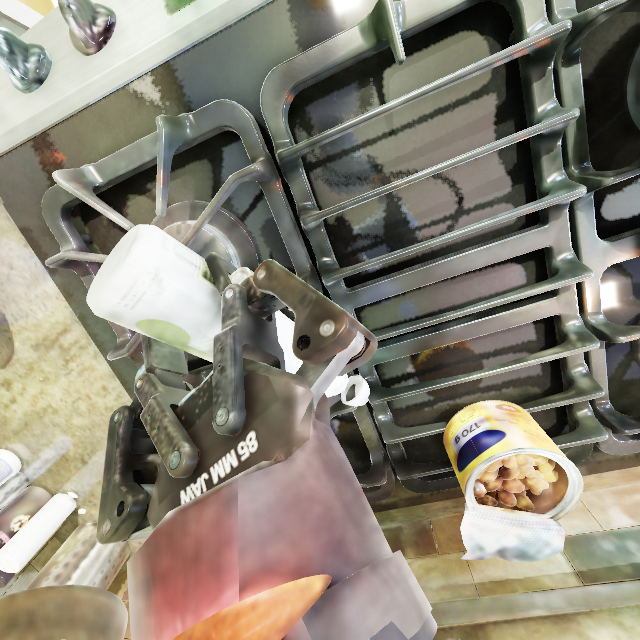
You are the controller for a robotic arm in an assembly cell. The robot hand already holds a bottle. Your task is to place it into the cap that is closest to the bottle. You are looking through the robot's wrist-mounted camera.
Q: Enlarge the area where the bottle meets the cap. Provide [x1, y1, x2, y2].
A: [230, 280, 390, 440]
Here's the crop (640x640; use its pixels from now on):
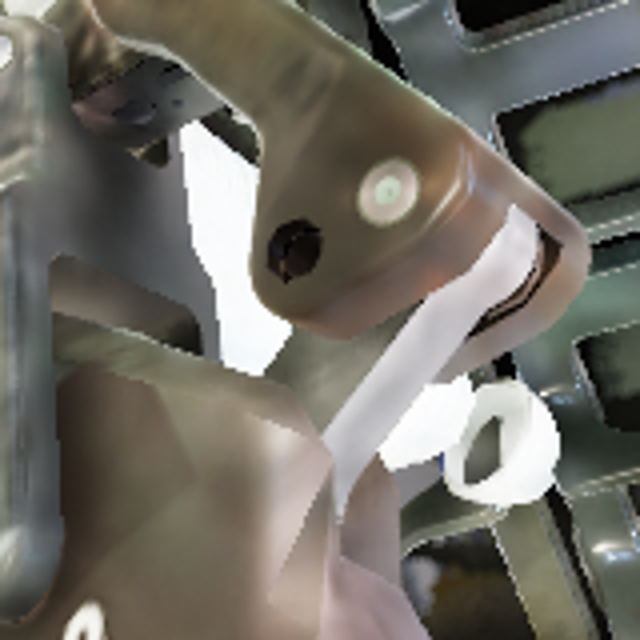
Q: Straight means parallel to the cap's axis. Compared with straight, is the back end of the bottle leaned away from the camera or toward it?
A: Toward the camera
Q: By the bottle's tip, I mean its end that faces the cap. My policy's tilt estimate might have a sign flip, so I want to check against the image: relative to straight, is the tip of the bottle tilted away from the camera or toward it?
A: The tip is tilted away from the camera.
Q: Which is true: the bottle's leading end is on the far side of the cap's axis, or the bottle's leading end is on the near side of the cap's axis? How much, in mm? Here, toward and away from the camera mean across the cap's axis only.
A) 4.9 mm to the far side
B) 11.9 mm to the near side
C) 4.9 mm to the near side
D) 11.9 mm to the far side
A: B
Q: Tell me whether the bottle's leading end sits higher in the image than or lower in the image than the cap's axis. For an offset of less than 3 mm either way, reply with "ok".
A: ok
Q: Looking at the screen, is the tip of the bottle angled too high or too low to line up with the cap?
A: Too high
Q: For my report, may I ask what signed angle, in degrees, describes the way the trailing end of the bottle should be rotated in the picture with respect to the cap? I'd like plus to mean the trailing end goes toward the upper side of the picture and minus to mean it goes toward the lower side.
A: +3°
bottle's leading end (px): (427, 405)
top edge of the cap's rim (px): (511, 386)
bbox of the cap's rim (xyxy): [445, 384, 524, 486]
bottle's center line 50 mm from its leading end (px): (290, 333)
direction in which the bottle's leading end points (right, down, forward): [0.60, 0.43, 0.68]
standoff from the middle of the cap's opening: 26.2 mm
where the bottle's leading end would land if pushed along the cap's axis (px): (505, 454)
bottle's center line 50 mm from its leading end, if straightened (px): (259, 300)
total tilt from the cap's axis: 19°
